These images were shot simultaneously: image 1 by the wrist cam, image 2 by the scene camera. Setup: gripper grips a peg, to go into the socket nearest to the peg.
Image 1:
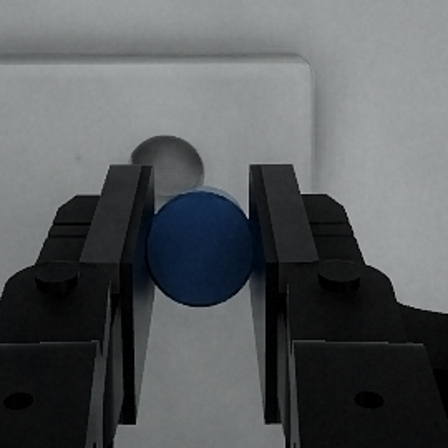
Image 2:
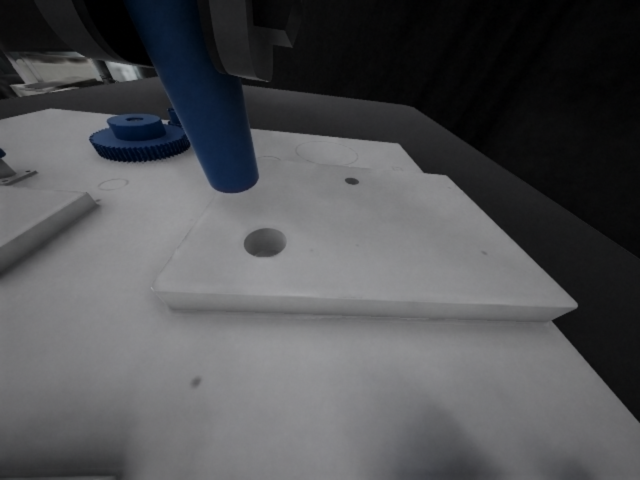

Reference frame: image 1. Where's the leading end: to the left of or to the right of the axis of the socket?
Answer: Right

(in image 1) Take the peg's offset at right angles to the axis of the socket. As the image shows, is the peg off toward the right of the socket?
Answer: Yes

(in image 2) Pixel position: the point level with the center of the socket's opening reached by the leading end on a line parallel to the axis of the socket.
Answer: (246, 232)

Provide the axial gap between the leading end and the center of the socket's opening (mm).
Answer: 25

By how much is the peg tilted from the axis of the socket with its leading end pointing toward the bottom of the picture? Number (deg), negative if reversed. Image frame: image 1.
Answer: 13

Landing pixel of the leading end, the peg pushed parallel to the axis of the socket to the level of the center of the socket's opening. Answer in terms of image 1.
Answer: (206, 195)

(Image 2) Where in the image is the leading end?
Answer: (234, 177)

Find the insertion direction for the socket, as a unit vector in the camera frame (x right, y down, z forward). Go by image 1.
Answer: [0.01, -0.05, 1.00]

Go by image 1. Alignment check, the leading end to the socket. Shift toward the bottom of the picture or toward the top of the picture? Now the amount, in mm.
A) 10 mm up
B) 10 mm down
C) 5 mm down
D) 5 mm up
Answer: D

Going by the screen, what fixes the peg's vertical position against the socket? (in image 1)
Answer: Bring it higher

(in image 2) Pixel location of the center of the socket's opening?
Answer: (265, 241)

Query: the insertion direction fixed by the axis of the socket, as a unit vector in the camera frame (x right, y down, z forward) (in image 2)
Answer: [-0.10, 0.72, 0.69]

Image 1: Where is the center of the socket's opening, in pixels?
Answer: (165, 174)

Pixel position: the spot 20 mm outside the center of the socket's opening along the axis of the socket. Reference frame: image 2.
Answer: (260, 199)

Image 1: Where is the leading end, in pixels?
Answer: (205, 228)

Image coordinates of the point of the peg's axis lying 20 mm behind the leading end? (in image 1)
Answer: (203, 235)
